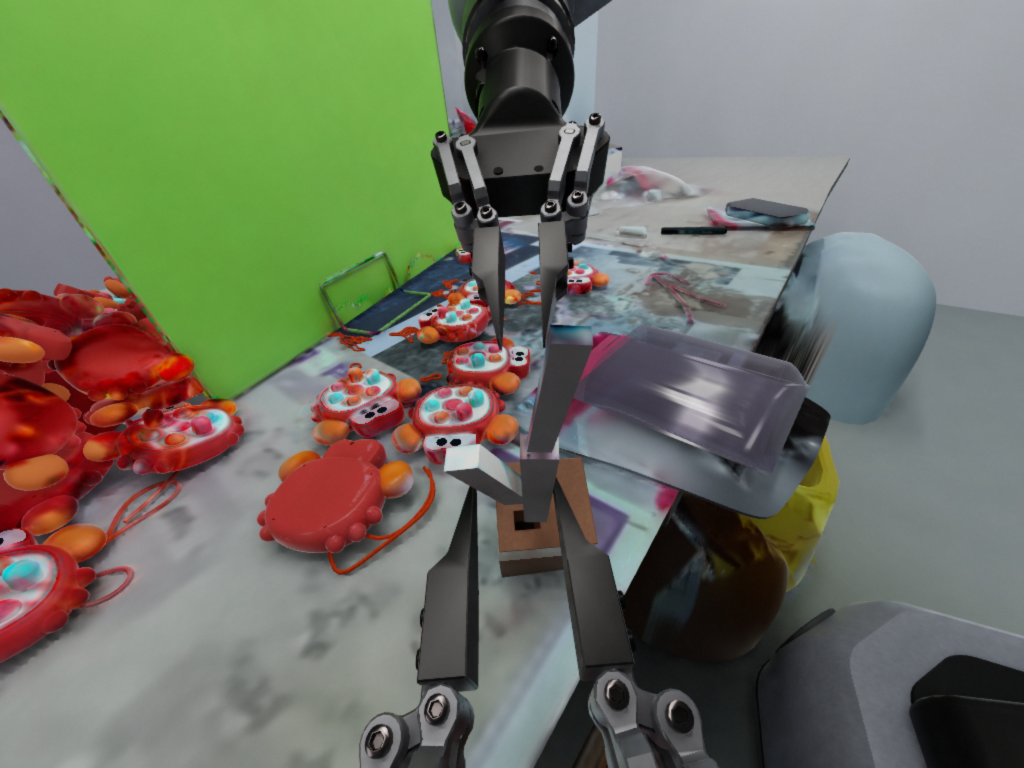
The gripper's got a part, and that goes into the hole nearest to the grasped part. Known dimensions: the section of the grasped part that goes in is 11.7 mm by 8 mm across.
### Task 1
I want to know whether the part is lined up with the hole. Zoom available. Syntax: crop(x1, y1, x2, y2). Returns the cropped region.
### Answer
crop(470, 470, 570, 570)
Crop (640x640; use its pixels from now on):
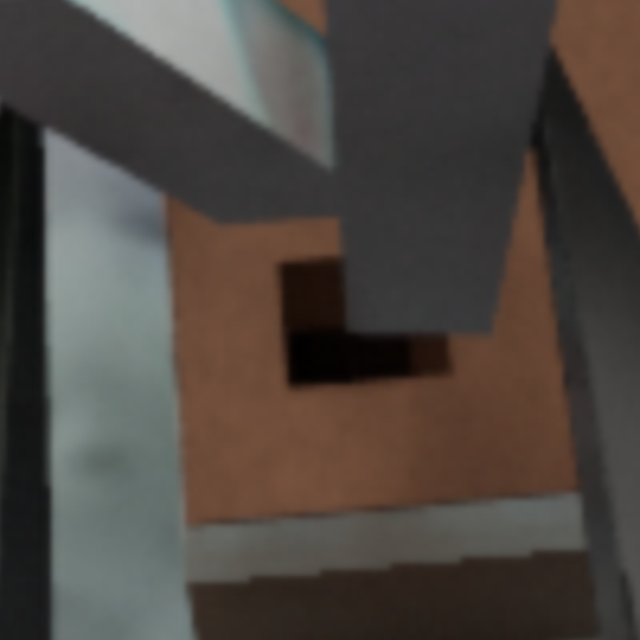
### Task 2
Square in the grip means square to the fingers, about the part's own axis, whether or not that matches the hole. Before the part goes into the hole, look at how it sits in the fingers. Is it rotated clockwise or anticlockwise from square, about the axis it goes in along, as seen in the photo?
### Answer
It's rotated clockwise from square.
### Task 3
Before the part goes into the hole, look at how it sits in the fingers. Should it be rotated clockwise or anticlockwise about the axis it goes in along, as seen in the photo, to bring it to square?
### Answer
It should be rotated anticlockwise.
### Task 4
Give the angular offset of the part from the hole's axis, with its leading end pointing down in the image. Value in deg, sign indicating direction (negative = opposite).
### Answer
0
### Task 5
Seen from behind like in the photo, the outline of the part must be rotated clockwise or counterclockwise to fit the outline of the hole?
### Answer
counterclockwise
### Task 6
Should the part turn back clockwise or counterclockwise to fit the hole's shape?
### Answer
counterclockwise
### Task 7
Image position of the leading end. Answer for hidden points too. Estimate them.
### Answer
(418, 280)
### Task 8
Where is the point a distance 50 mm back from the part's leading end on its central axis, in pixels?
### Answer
(445, 104)
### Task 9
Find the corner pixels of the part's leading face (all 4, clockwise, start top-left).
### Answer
(348, 226), (489, 229), (491, 336), (347, 333)
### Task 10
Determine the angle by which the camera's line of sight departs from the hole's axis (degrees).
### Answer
11°
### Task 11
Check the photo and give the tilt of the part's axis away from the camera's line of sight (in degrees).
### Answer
12°
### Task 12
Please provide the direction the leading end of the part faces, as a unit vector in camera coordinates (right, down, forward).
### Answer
[0.02, 0.51, 0.86]
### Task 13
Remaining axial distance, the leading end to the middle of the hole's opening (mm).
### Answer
Unclear from nearly end-on: about 3 to 25 mm. A look from the side would settle it.
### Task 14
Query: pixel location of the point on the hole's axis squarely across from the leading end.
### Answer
(380, 272)
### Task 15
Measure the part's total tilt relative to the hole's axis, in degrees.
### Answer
3°
